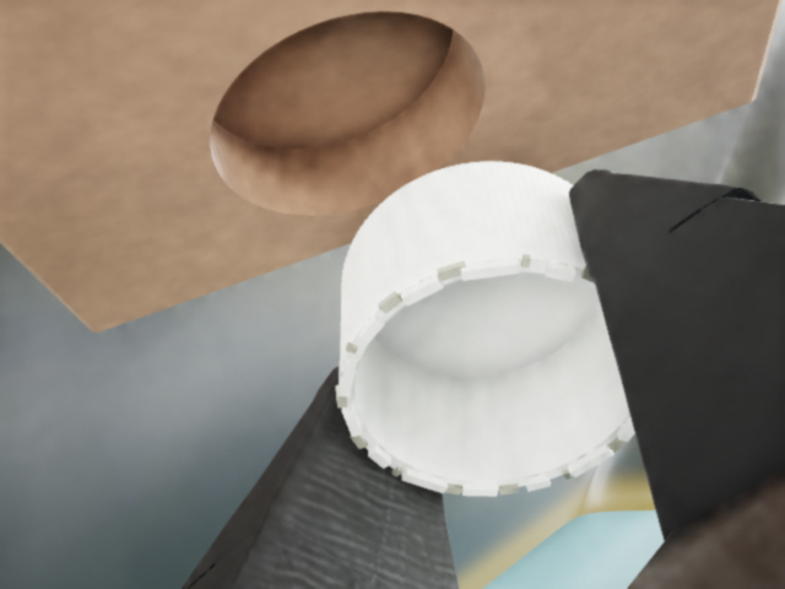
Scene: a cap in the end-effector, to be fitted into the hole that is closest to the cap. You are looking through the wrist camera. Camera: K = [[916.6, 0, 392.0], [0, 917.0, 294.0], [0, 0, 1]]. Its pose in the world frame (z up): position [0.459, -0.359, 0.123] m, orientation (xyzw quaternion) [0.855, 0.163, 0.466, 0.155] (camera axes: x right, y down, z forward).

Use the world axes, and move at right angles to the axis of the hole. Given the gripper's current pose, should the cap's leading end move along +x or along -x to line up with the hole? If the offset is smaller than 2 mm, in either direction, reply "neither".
-x
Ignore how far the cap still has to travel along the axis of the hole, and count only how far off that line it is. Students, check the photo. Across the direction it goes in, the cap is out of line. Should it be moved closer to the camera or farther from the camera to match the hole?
Closer
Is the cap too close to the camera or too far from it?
Too far
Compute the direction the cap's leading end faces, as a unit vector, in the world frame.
[0.56, 0.46, -0.69]
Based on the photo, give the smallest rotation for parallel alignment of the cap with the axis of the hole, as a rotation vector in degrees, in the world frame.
[1, 20, 14]
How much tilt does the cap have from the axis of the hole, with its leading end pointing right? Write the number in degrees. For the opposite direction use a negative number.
8
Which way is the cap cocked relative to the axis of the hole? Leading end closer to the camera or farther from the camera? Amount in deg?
farther, 23°
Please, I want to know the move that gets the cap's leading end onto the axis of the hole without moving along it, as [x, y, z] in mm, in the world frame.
[-11.2, -1.3, -3.1]
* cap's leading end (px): (478, 273)
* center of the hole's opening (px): (351, 125)
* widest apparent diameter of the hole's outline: 284 px
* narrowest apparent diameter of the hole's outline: 188 px
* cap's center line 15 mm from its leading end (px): (496, 368)
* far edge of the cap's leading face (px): (504, 368)
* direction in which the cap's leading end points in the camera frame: [-0.04, -0.63, 0.78]
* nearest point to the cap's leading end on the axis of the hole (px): (399, 256)
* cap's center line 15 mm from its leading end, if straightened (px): (528, 394)
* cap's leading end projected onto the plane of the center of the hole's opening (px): (427, 151)
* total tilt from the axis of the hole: 24°
